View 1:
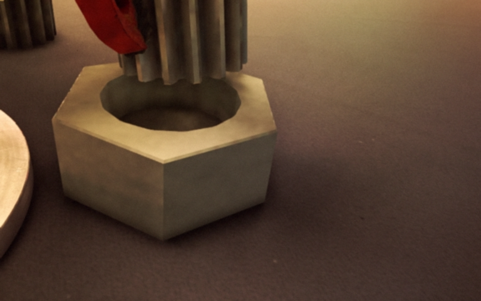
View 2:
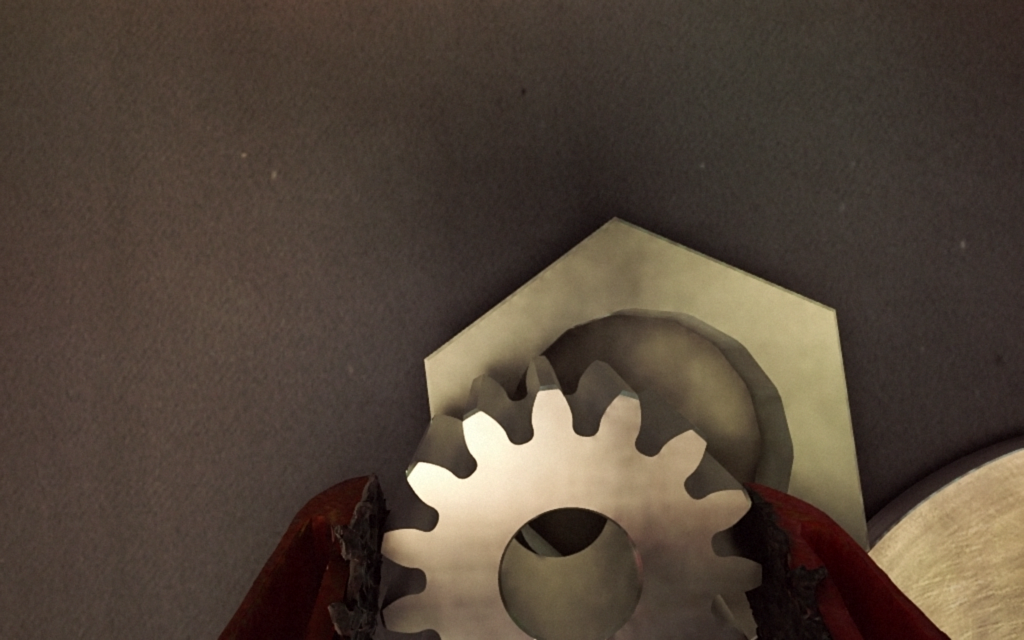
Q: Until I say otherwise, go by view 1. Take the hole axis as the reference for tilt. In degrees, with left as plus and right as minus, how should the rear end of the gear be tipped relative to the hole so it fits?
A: -6°
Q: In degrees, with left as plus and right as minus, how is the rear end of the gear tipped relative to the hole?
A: +6°
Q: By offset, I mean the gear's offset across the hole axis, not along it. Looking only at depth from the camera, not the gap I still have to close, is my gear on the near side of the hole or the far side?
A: It's on the far side.
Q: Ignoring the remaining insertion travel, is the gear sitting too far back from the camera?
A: Yes.
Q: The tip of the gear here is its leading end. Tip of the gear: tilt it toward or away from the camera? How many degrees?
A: Away, 5°
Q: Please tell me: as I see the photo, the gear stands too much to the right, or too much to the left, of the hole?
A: Too much to the right
